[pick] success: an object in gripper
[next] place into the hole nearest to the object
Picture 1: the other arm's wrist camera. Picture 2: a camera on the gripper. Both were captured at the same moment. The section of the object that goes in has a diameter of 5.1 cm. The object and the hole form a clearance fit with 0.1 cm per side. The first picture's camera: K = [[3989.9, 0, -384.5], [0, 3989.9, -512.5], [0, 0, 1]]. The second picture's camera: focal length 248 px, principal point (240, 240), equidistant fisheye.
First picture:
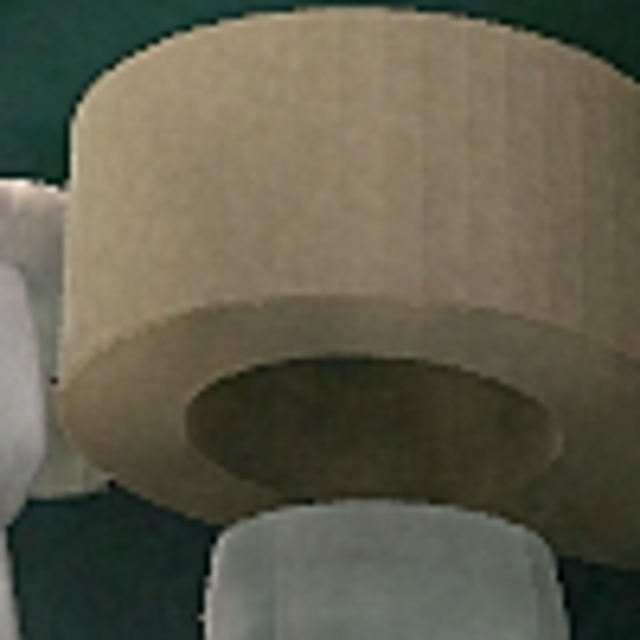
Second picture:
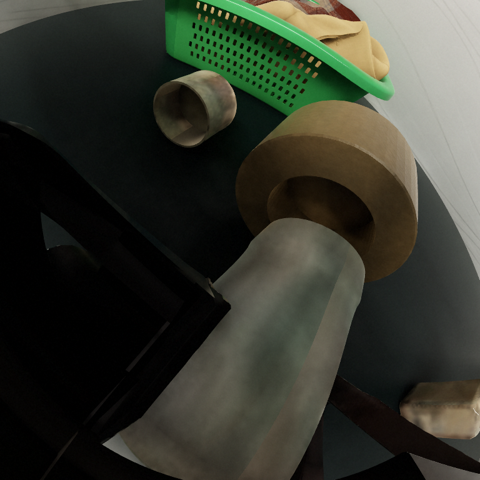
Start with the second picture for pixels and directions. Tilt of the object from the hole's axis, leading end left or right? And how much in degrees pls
Right, 3°
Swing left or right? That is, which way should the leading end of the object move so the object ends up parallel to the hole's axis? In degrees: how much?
Left, 3°
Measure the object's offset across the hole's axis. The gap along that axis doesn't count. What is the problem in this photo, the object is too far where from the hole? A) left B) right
B
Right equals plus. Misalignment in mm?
4 mm
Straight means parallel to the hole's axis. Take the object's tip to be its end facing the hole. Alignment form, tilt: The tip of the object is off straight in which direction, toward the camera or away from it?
The tip is off straight by 4° toward the camera.
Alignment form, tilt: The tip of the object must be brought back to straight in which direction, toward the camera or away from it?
The tip must be brought back 4° away from the camera.
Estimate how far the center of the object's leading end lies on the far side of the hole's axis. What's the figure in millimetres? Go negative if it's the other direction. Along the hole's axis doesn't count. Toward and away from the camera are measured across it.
0
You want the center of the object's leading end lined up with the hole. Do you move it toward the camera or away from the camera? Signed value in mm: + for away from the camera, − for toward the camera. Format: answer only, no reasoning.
0
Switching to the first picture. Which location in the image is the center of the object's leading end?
(382, 553)
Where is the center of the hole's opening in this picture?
(371, 433)
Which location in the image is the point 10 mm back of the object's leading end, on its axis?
(384, 625)
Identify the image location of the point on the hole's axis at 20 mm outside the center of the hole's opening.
(370, 568)
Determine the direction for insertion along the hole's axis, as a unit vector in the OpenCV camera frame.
[0.12, -0.81, 0.58]
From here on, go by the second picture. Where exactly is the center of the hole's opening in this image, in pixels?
(318, 225)
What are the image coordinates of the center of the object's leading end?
(312, 259)
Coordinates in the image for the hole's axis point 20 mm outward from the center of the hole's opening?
(303, 257)
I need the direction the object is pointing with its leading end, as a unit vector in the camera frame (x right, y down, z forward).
[0.55, -0.71, 0.44]
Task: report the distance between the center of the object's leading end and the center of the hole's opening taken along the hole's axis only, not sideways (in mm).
19 mm
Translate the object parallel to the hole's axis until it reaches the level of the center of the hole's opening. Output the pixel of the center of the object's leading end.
(325, 228)
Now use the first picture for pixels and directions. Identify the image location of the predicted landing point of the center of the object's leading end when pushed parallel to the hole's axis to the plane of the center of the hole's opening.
(383, 424)
